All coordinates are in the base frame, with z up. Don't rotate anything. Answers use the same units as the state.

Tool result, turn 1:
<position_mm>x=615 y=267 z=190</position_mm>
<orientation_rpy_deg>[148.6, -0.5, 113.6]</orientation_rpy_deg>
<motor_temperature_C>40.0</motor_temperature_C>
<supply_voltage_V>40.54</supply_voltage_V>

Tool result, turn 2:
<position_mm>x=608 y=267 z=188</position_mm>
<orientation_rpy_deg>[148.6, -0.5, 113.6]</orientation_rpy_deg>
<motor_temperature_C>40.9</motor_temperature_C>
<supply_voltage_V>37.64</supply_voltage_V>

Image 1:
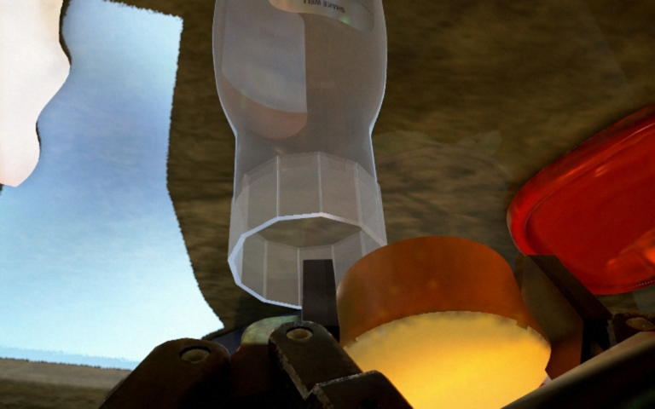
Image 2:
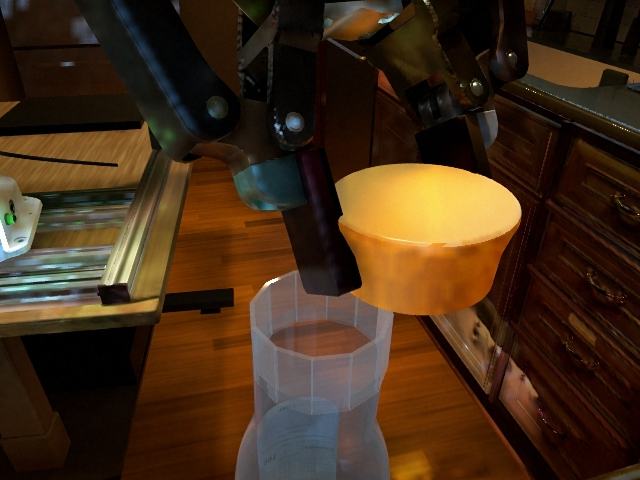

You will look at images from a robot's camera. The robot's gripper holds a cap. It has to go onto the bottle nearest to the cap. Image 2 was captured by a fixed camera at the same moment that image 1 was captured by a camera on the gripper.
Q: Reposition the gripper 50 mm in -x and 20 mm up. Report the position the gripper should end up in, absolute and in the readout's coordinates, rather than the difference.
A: x=558 y=267 z=208
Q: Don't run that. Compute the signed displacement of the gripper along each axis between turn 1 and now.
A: x=-7 y=0 z=-2
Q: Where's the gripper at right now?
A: x=608 y=267 z=188
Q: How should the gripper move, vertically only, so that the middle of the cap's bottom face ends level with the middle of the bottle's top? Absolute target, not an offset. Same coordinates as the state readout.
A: x=608 y=267 z=182
